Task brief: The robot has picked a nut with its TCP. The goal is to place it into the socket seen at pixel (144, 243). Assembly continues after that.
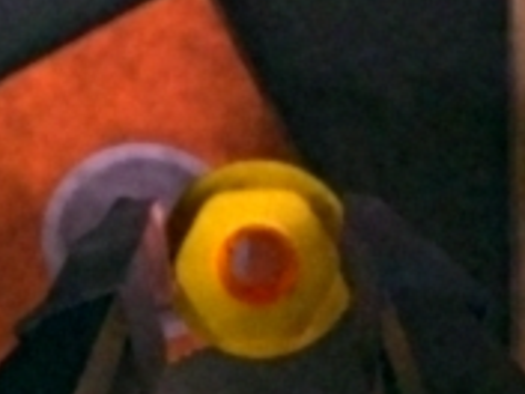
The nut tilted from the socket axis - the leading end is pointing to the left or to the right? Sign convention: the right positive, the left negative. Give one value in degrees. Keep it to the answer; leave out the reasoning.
+3
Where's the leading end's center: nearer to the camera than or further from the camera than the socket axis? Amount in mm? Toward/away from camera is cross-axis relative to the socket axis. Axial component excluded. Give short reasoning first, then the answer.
Leading end at (258, 257), socket at (144, 243)
Gap along the axis ≈ 38.2 mm
Pushed straight in, it lands at (258, 197)
Its miss has a component of 67.1 px nearer to the camera
Scale that way ≈ 4.45 px/mm
Offset = 67.1 / 4.45 = 15.1 mm
Answer: nearer, 15.1 mm
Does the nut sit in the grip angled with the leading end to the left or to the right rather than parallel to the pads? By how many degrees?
0°
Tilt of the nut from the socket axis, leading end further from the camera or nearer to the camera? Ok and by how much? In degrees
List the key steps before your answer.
If it were straight, the nut would be seen about 19° from end-on
It's seen about 6° from end-on
Its back end leans 19 - 6 = 13° nearer to the camera, so its leading end points further from the camera
Answer: further, 13°
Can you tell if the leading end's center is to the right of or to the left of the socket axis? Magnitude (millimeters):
right, 22.2 mm
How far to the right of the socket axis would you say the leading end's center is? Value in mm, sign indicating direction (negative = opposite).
+22.2
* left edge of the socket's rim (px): (58, 227)
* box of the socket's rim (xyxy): [57, 158, 232, 326]
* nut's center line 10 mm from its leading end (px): (257, 263)
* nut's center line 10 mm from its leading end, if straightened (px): (257, 277)
